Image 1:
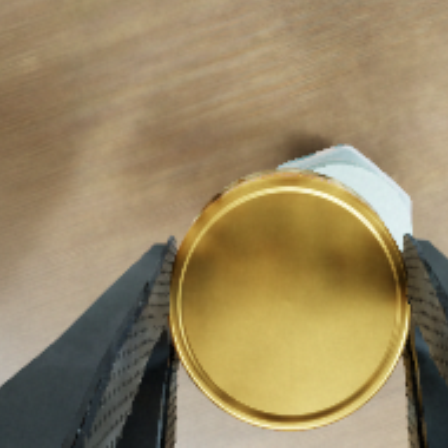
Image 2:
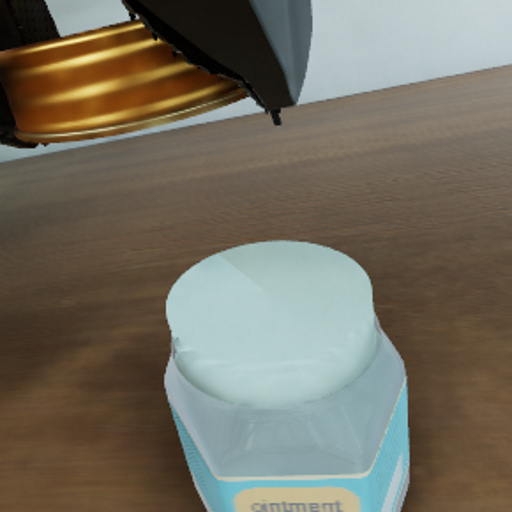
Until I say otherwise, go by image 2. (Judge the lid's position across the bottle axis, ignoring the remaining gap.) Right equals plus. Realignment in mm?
12.2 mm
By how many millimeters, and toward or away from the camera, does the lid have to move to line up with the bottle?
3.9 mm toward the camera.
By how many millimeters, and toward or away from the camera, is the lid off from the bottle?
3.9 mm away from the camera.
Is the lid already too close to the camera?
No
